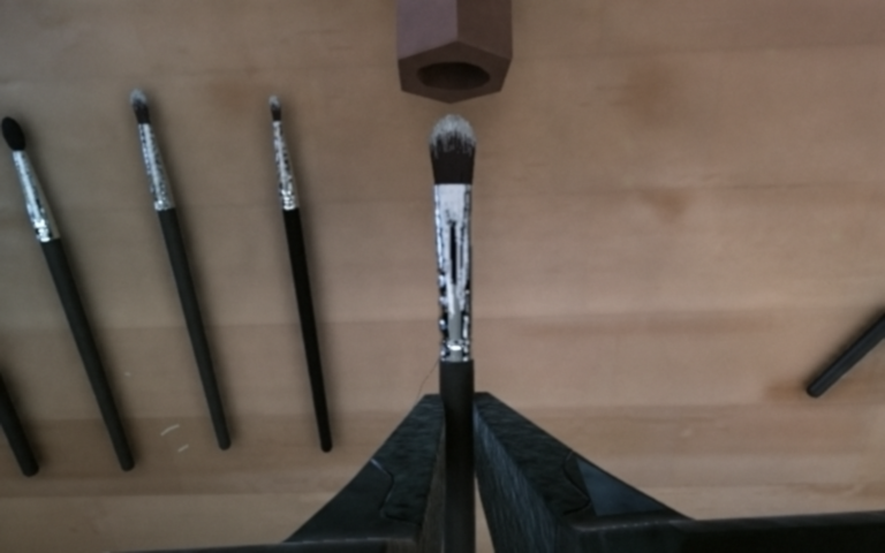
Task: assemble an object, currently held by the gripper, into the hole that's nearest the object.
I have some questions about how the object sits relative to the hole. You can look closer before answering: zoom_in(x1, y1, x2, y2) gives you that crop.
zoom_in(280, 0, 590, 310)
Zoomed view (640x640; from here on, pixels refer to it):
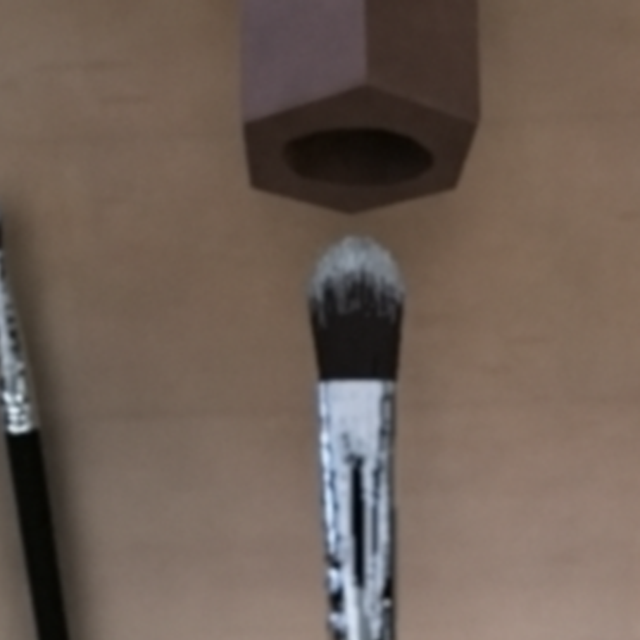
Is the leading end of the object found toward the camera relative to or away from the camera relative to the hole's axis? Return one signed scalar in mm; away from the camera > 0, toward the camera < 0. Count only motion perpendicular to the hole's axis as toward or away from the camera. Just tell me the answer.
0.0
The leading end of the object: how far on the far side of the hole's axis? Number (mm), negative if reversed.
0.0
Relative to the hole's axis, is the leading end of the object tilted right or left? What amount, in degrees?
0°
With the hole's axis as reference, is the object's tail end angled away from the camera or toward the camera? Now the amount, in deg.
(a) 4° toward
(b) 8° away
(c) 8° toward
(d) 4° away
b
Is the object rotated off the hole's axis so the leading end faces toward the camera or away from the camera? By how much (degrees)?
8° toward
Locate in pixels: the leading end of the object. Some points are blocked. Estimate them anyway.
x=353, y=235
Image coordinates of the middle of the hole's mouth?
x=357, y=158
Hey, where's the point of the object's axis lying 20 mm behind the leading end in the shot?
x=357, y=429
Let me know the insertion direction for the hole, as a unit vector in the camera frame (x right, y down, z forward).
[-0.01, -1.00, 0.07]
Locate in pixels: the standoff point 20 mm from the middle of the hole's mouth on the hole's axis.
x=360, y=346
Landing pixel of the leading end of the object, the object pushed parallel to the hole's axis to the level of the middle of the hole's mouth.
x=352, y=158
